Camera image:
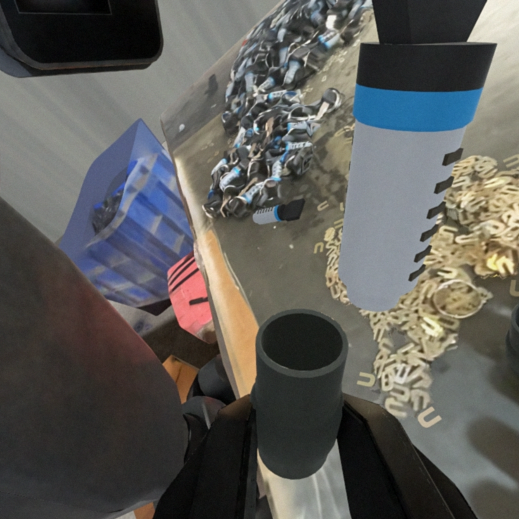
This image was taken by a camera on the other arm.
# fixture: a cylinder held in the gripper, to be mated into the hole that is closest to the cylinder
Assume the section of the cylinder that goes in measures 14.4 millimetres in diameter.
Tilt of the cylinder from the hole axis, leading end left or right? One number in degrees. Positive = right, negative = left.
1
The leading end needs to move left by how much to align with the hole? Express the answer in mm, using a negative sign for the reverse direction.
13.0
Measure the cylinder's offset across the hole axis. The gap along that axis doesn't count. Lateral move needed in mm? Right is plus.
-13.0 mm
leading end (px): (372, 295)
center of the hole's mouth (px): (302, 337)
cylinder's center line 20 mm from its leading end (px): (393, 193)
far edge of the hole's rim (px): (308, 311)
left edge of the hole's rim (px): (262, 331)
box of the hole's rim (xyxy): [261, 311, 343, 369]
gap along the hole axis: 12.4 mm
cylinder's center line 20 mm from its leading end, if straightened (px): (396, 194)
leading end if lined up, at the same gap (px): (305, 293)
